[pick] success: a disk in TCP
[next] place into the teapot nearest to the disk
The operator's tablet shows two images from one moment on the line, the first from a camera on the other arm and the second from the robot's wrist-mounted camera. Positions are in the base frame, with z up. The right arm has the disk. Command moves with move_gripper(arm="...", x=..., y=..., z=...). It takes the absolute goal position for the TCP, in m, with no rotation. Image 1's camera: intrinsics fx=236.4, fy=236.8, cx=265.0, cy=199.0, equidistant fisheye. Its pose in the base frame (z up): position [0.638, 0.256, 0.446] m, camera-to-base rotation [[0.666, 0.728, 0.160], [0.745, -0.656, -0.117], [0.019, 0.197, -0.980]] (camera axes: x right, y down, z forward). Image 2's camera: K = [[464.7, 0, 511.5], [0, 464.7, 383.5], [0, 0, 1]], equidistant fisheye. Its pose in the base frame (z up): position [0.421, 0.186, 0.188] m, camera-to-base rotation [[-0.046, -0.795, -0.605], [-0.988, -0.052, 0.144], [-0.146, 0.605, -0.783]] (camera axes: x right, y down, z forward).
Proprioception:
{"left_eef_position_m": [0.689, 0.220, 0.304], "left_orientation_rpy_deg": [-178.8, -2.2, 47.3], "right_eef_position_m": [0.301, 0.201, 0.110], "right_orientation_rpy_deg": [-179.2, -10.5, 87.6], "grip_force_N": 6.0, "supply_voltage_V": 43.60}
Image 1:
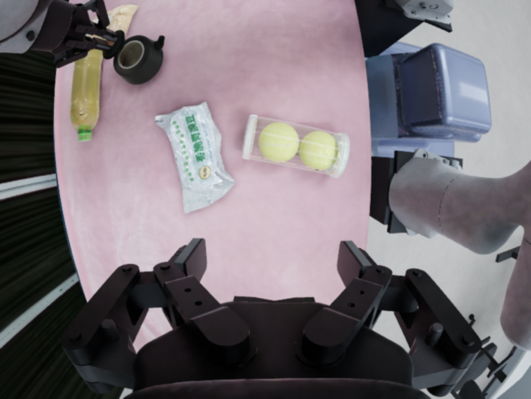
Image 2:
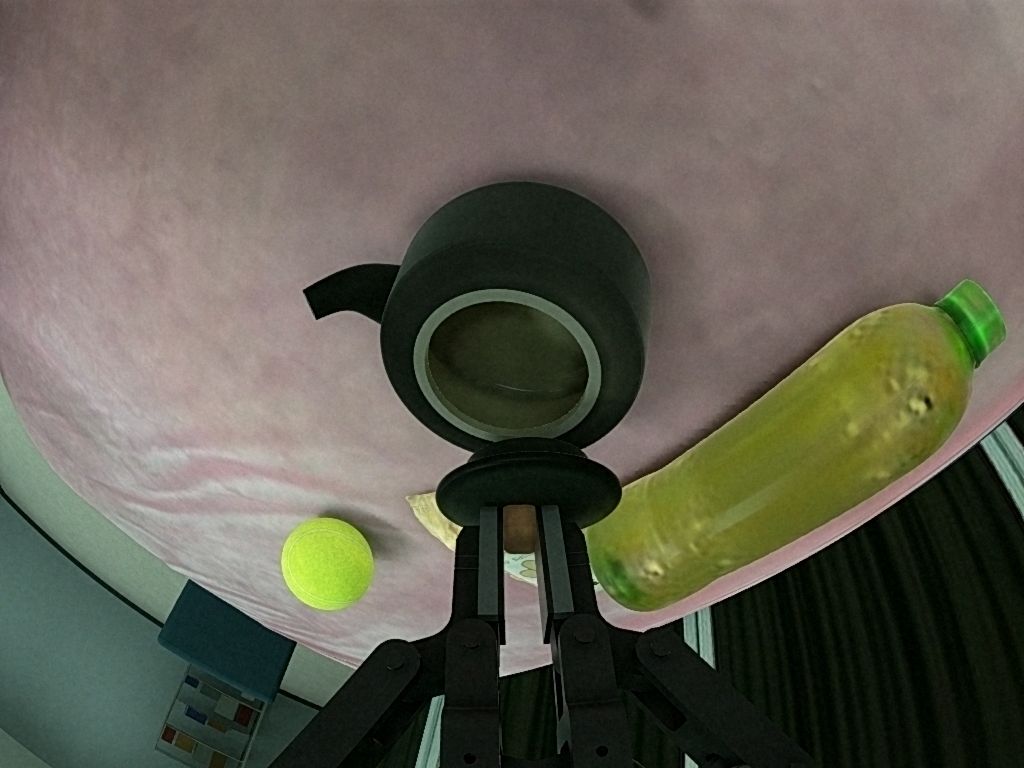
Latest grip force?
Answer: 6.0 N
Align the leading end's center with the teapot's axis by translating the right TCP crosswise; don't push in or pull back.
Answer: move_gripper(arm="right", x=0.334, y=0.208, z=0.110)
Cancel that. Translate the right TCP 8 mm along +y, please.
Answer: move_gripper(arm="right", x=0.301, y=0.209, z=0.110)
